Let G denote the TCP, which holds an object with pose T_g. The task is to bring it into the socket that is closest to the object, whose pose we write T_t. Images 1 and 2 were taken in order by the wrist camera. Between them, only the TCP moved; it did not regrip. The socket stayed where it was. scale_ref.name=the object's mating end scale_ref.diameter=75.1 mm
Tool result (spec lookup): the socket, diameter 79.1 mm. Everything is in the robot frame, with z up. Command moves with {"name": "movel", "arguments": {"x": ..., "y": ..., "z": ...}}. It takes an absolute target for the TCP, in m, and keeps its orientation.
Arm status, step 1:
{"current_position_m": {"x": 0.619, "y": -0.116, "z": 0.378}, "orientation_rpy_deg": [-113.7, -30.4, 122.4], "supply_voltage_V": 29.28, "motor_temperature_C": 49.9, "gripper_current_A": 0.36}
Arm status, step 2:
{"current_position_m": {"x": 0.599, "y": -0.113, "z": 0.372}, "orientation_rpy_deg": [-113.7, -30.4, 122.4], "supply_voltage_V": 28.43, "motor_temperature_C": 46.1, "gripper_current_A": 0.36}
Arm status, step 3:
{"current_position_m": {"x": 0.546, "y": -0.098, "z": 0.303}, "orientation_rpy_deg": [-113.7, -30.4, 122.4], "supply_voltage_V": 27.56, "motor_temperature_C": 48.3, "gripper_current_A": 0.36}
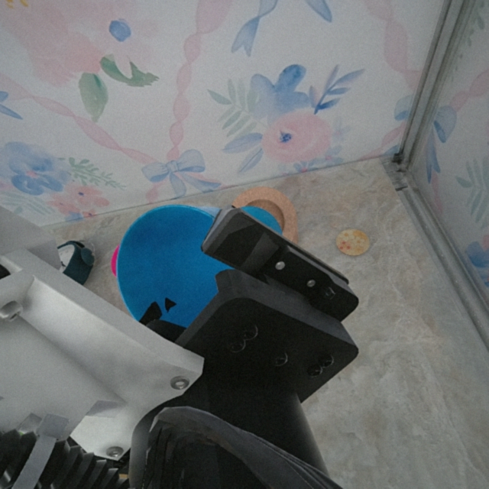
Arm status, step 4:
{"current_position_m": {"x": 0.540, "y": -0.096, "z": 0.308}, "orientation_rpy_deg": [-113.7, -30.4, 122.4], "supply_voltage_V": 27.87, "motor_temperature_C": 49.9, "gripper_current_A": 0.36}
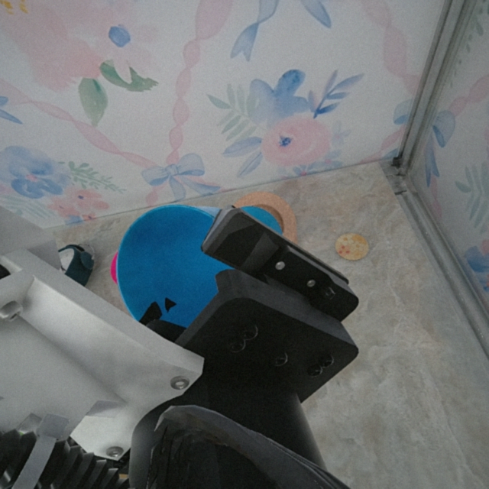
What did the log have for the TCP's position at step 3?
{"x": 0.546, "y": -0.098, "z": 0.303}
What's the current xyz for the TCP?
{"x": 0.540, "y": -0.096, "z": 0.308}
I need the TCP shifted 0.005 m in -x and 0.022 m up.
{"name": "movel", "arguments": {"x": 0.535, "y": -0.096, "z": 0.330}}
